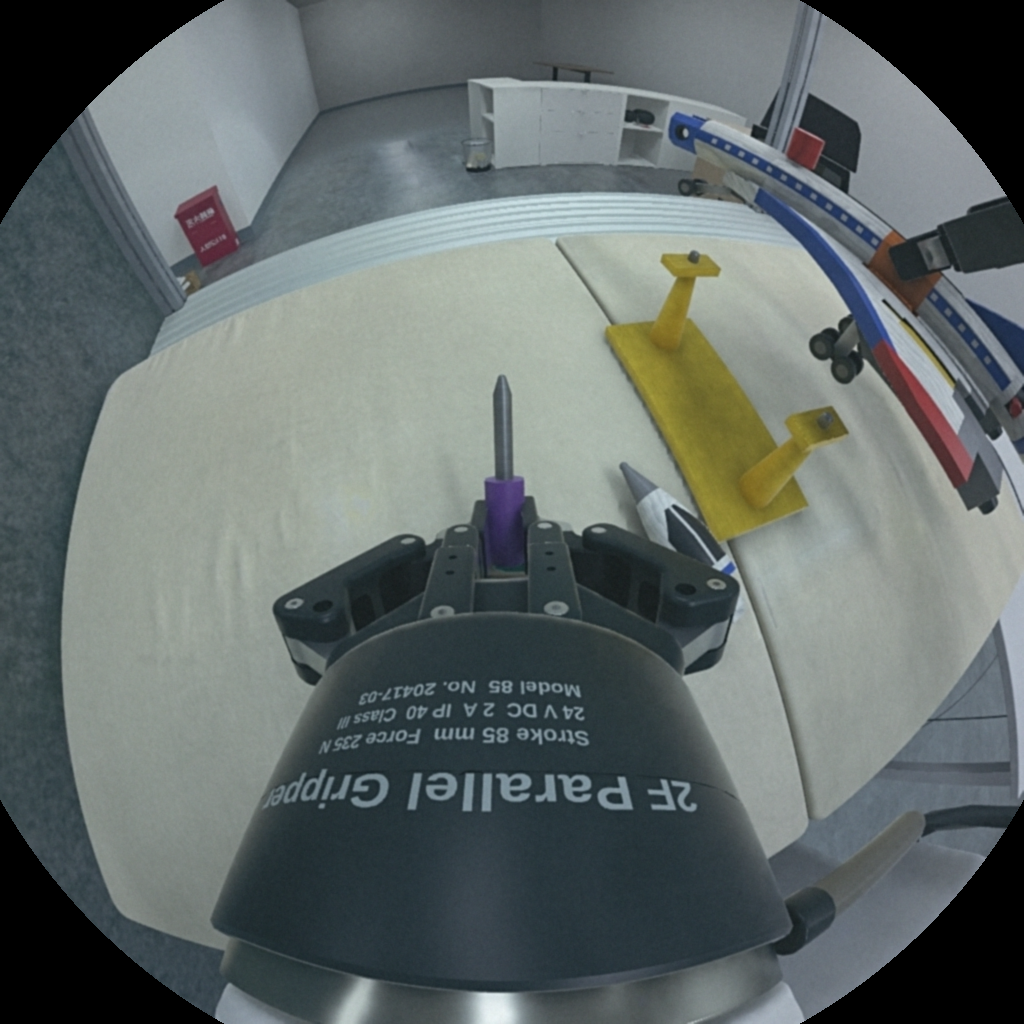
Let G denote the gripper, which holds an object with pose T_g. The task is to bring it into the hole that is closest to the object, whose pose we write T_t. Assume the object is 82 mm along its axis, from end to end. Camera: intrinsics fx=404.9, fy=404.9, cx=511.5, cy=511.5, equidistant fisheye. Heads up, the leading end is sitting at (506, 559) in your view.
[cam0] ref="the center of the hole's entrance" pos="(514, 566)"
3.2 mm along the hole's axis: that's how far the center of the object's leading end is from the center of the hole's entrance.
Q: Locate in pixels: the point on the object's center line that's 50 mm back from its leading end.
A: (503, 450)
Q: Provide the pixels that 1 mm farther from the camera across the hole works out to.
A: 0.5
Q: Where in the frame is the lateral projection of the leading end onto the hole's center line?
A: (514, 560)
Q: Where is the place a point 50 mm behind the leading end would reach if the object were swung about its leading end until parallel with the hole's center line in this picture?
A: (506, 449)
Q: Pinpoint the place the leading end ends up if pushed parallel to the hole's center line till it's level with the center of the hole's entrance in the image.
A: (506, 566)
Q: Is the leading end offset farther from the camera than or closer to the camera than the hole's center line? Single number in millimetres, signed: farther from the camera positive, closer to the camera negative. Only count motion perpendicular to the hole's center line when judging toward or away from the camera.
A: 0
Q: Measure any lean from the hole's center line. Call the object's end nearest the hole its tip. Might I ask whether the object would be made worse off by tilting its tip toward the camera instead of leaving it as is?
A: No
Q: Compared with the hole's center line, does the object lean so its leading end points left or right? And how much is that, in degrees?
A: Right, 1°
